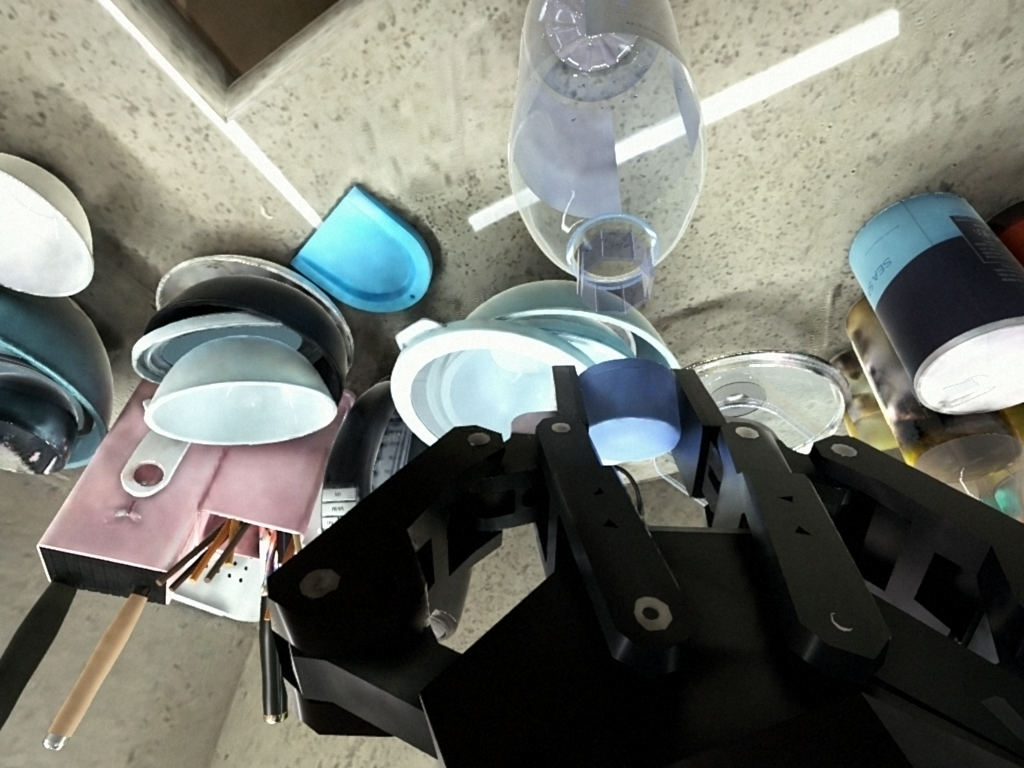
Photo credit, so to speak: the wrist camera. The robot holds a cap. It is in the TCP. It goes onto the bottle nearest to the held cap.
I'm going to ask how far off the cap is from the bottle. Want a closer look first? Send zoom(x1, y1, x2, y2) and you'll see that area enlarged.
zoom(530, 210, 820, 500)
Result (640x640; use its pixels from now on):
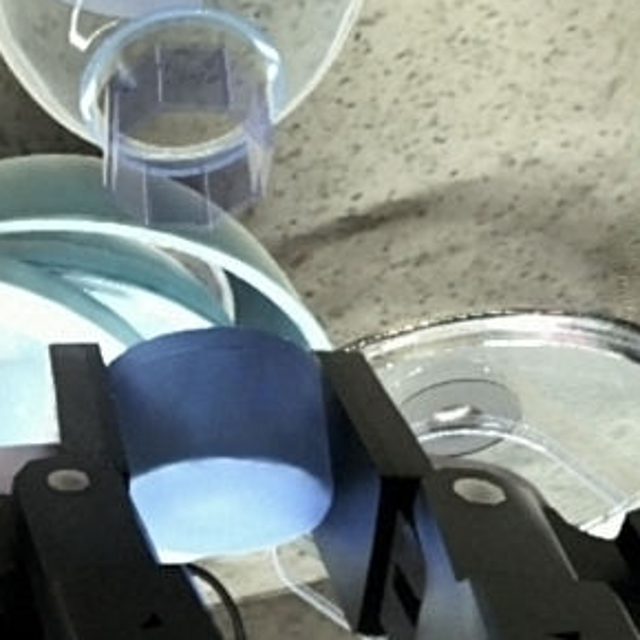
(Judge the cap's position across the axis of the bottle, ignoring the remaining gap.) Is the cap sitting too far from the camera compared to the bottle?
Yes
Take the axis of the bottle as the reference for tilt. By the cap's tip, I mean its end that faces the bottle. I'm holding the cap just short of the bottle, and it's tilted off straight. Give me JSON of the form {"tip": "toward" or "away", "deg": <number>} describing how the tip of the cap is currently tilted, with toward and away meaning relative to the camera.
{"tip": "toward", "deg": 9}
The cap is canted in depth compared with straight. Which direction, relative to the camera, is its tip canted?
Toward the camera
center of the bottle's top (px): (187, 170)
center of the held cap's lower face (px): (205, 388)
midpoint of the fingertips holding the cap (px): (196, 409)
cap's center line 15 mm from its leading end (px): (213, 487)
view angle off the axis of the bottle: 40 degrees
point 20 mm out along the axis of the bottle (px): (194, 268)
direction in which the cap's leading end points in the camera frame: [0.04, -0.85, 0.53]
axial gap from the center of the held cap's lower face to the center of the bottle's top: 29 mm
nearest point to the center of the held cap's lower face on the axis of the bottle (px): (199, 320)
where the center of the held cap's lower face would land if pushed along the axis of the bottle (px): (193, 239)
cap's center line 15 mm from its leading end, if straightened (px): (212, 477)
